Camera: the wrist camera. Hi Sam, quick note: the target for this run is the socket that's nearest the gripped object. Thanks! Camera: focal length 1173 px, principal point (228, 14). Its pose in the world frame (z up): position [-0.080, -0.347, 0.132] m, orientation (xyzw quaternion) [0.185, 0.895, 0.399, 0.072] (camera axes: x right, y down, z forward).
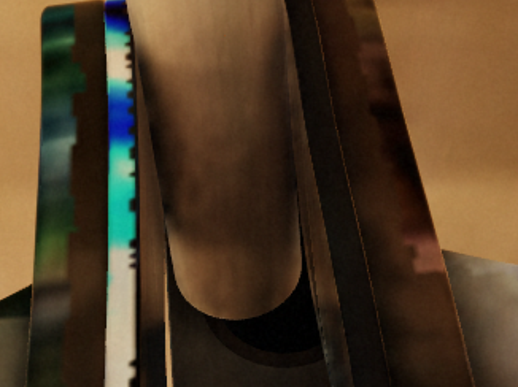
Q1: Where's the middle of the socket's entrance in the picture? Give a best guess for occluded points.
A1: (284, 286)
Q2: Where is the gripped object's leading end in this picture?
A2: (238, 271)
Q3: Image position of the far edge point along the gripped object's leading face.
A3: (234, 223)
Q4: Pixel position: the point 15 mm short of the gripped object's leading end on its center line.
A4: (224, 155)
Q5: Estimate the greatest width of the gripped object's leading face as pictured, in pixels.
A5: 127
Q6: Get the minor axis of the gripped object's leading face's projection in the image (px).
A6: 100
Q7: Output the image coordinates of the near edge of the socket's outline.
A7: (292, 353)
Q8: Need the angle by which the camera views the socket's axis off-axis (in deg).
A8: 29
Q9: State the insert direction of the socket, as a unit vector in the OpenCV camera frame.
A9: [0.07, 0.67, 0.74]
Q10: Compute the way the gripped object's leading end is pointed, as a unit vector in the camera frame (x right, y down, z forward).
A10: [0.08, 0.78, 0.62]
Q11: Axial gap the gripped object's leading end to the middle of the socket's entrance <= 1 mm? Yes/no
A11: Yes
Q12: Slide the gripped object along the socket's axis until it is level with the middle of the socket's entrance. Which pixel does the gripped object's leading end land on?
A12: (239, 276)
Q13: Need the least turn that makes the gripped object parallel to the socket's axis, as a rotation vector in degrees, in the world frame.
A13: [-9, 3, -1]
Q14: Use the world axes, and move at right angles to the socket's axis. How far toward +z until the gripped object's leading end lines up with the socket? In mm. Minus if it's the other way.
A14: 1.3
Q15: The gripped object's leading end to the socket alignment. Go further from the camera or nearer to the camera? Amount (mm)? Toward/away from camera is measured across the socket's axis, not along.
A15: 1.5 mm nearer
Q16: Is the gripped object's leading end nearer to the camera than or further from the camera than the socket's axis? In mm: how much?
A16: 1.5 mm further
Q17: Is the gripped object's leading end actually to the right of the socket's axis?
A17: No
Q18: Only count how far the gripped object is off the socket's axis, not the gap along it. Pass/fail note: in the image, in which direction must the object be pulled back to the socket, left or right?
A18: Right
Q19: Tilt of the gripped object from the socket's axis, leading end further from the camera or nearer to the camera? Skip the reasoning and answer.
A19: Nearer
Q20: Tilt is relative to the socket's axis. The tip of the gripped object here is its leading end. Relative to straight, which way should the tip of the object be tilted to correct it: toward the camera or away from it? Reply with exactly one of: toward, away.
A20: away
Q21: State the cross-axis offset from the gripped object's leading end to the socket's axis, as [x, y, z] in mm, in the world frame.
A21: [-3.9, 1.3, 1.3]
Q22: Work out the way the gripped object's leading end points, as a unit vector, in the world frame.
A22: [0.31, 0.94, 0.16]
